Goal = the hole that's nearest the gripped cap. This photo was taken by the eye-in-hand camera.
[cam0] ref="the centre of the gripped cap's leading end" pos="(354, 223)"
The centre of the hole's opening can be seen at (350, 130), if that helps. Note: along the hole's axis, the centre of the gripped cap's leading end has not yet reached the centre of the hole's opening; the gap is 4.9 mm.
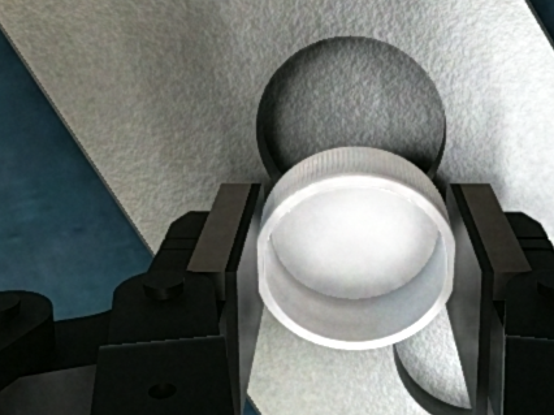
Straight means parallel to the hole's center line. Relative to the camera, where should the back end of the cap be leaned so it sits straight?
Toward the camera
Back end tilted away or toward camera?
away
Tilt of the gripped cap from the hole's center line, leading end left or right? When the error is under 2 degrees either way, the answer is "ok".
left
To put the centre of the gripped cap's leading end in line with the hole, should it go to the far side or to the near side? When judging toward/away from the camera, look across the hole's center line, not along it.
near side
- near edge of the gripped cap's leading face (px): (371, 144)
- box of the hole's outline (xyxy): [255, 35, 446, 222]
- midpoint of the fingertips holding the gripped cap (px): (355, 252)
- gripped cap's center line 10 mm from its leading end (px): (355, 256)
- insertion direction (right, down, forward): [0.06, -0.18, 0.98]
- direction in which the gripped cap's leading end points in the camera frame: [0.00, -0.39, 0.92]
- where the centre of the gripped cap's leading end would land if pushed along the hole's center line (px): (355, 215)
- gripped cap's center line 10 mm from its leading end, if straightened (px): (351, 243)
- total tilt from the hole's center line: 13 degrees
